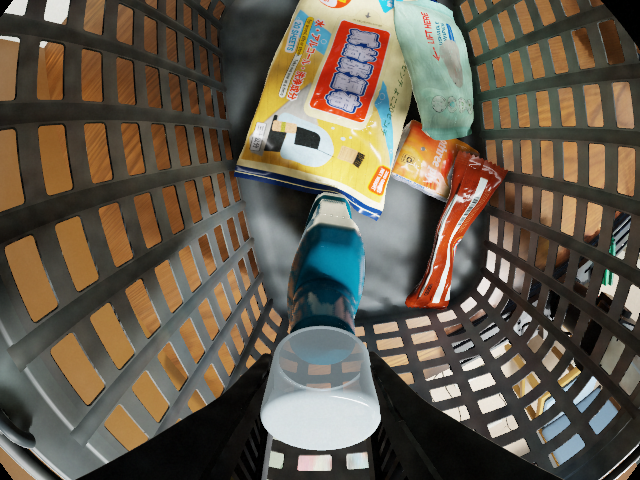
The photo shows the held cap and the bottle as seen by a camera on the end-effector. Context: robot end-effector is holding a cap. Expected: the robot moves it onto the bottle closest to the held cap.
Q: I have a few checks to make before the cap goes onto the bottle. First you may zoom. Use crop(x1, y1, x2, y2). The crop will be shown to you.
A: crop(200, 270, 410, 480)
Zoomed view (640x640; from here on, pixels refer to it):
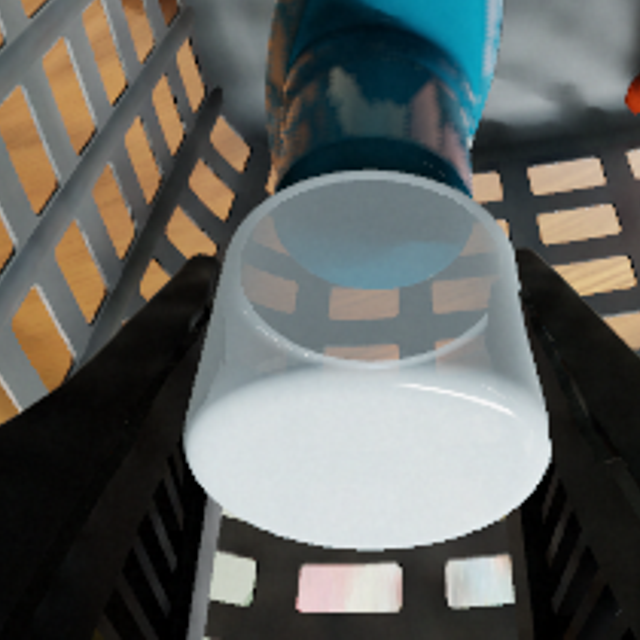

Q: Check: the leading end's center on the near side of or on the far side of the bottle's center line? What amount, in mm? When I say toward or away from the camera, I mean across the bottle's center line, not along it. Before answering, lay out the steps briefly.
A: Leading end at (370, 280), bottle at (372, 225)
Gap along the axis ≈ 11.7 mm
Pushed straight on, it lands at (373, 216)
Its miss has a component of 9.1 px to the near side
Scale that way ≈ 5.96 px/mm
Offset = 9.1 / 5.96 = 1.5 mm
=> 1.5 mm to the near side
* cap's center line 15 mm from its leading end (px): (368, 381)
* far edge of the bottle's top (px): (369, 295)
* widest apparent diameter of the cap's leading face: 291 px
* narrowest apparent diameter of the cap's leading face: 202 px
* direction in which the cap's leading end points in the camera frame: [0.02, -0.32, 0.95]
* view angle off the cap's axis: 45°
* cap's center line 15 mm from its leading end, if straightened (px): (365, 380)
